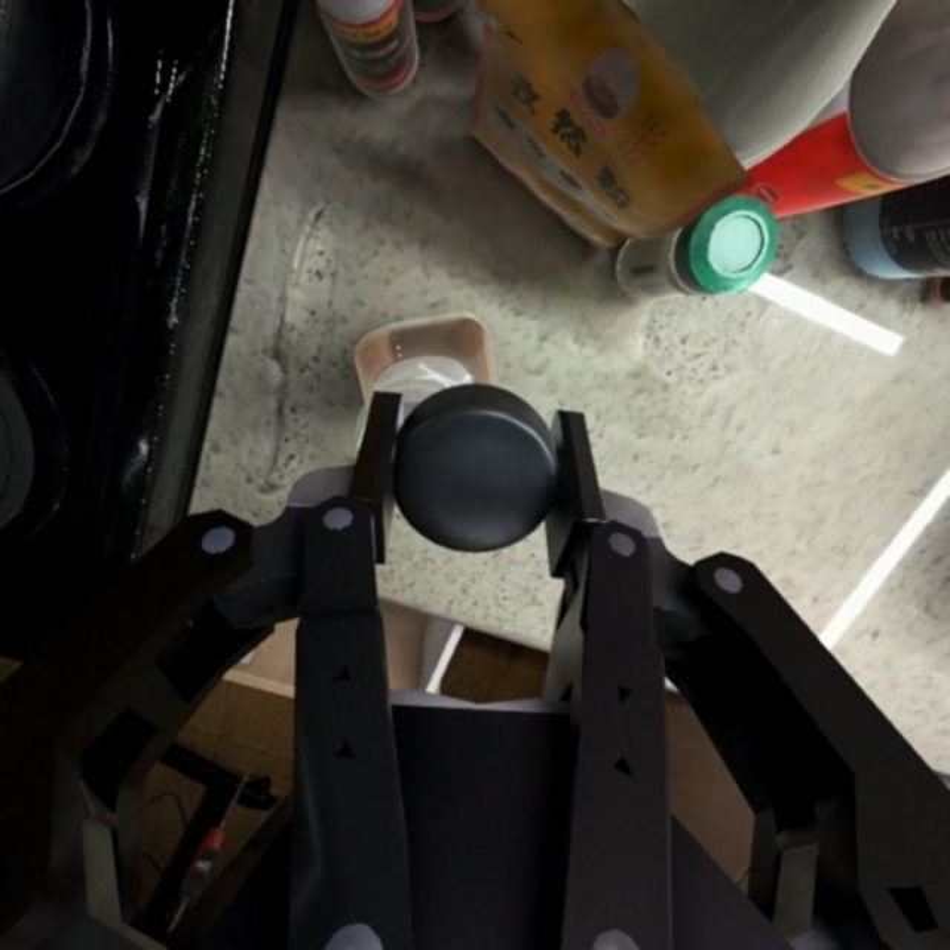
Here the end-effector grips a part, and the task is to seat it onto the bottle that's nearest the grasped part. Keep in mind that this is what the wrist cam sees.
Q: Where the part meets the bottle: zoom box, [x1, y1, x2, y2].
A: [310, 240, 690, 620]
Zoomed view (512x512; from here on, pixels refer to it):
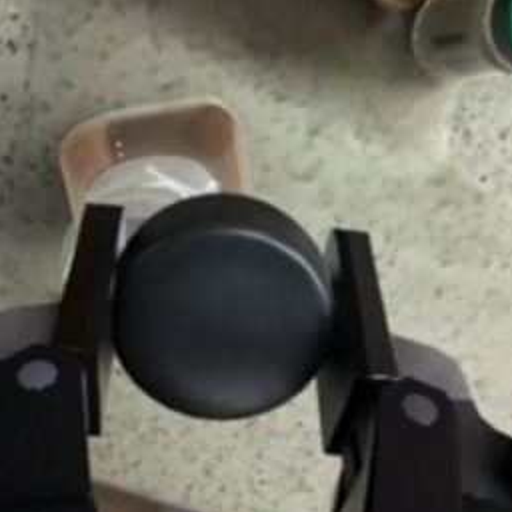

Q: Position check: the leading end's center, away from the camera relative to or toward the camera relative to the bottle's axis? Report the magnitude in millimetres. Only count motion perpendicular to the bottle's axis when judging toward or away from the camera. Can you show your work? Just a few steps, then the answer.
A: Leading end at (220, 293), bottle at (137, 290)
Gap along the axis ≈ 14.7 mm
Pushed straight on, it lands at (218, 271)
Its miss has a component of 27.7 px toward the camera
Scale that way ≈ 4.53 px/mm
Offset = 27.7 / 4.53 = 6.1 mm
=> toward, 6.1 mm

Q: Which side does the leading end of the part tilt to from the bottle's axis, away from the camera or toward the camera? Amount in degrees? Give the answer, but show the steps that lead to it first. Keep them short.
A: If it were straight, the part would be seen about 18° from end-on
It's seen about 24° from end-on
Its rear end leans 24 - 18 = 6° away from the camera, so its leading end points toward the camera
=> toward, 6°

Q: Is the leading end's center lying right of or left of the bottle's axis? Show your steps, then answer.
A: Leading end at (220, 293), bottle at (137, 290)
Gap along the axis ≈ 14.7 mm
Pushed straight on, it lands at (218, 271)
Its miss has a component of 78.7 px right
Scale that way ≈ 4.75 px/mm
Offset = 78.7 / 4.75 = 16.6 mm
=> right

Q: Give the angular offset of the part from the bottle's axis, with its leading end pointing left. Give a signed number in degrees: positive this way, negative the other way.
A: 1

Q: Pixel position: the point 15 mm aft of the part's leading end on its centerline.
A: (222, 329)

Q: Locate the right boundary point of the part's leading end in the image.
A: (323, 304)

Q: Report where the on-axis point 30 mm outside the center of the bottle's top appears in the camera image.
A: (121, 344)

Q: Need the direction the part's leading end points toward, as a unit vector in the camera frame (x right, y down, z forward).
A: [-0.03, -0.43, 0.90]

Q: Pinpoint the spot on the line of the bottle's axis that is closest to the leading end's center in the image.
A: (130, 313)

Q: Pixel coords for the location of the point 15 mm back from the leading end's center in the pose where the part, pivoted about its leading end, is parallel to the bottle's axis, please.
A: (223, 320)

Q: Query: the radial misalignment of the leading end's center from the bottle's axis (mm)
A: 17.7 mm
